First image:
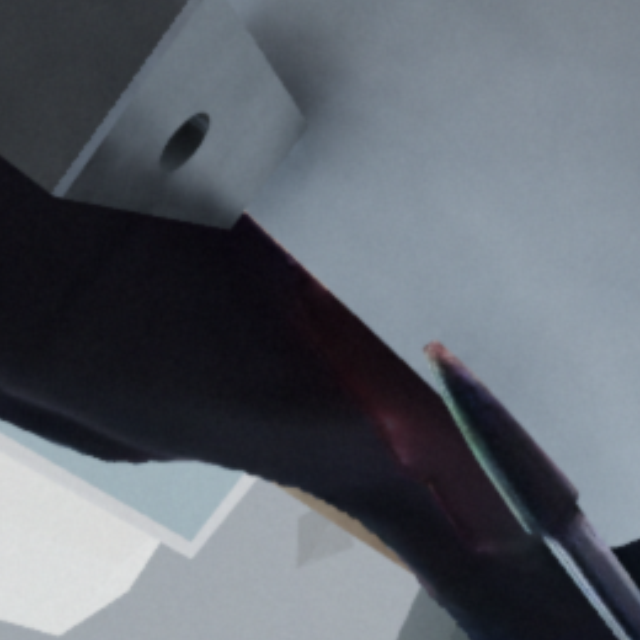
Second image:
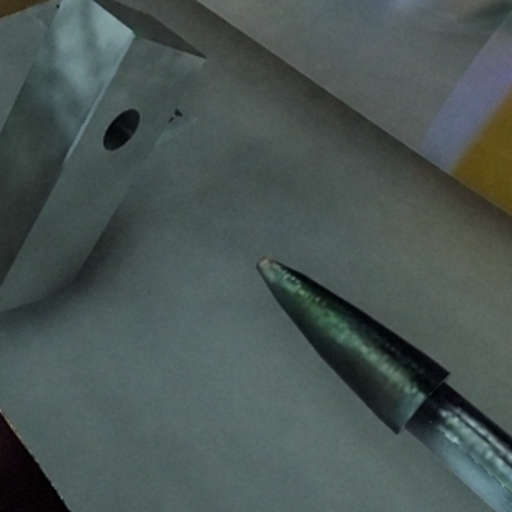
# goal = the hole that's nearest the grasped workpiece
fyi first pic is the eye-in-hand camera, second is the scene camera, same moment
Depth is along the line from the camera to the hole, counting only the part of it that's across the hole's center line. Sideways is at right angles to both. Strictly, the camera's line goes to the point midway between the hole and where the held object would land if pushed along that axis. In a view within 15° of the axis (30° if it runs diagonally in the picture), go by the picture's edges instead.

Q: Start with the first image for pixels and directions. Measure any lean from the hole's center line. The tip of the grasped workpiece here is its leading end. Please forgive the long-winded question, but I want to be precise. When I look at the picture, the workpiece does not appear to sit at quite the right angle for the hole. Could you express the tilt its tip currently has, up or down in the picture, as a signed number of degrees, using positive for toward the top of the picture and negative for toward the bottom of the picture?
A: +12°
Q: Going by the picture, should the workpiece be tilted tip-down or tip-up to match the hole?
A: tip-down
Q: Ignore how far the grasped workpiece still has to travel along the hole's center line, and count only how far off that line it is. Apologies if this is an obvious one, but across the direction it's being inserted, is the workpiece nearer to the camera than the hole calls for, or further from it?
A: further
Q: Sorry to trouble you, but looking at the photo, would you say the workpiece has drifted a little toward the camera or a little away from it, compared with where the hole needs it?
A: away
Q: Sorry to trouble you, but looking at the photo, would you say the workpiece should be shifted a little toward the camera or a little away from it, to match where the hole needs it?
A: toward
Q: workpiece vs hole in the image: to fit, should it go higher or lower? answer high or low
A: low
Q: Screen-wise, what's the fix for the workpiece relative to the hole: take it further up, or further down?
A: Take it further down on the screen.
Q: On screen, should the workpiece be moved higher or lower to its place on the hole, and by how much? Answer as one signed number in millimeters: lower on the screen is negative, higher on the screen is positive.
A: -1 mm
